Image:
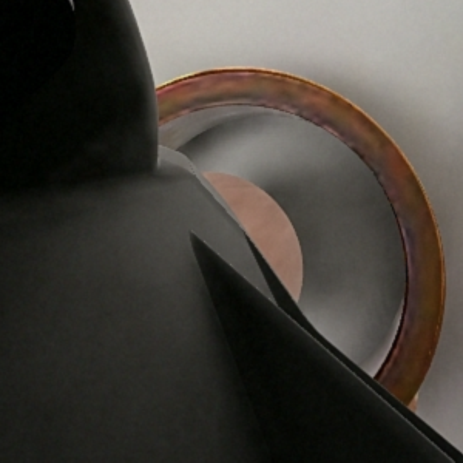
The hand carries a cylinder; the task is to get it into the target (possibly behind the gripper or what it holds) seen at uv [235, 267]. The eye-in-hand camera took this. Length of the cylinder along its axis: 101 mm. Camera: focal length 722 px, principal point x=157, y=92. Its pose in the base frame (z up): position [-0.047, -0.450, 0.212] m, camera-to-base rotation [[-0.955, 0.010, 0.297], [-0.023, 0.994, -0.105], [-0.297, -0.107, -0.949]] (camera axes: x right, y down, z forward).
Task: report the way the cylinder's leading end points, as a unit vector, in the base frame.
[0.01, -0.02, -1.00]

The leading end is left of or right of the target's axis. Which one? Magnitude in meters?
left, 0.0055 m

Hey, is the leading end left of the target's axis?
yes

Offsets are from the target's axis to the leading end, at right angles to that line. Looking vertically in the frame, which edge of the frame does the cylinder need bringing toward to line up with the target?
The bottom edge

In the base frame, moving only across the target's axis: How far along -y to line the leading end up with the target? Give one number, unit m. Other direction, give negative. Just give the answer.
-0.0008

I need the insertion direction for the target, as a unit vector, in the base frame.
[0.00, 0.00, -1.00]

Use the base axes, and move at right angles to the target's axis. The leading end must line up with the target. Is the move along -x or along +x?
-x
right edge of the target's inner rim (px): x=410, y=274
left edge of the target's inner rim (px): x=83, y=261
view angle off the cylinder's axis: 15°
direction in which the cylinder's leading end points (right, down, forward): [0.29, 0.09, 0.95]

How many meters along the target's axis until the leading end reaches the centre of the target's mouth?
Hard to tell from nearly end-on: about 0.0000 to 0.0190 m. A look from the side would help.
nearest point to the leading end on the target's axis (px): x=233, y=269
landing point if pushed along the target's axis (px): x=213, y=262
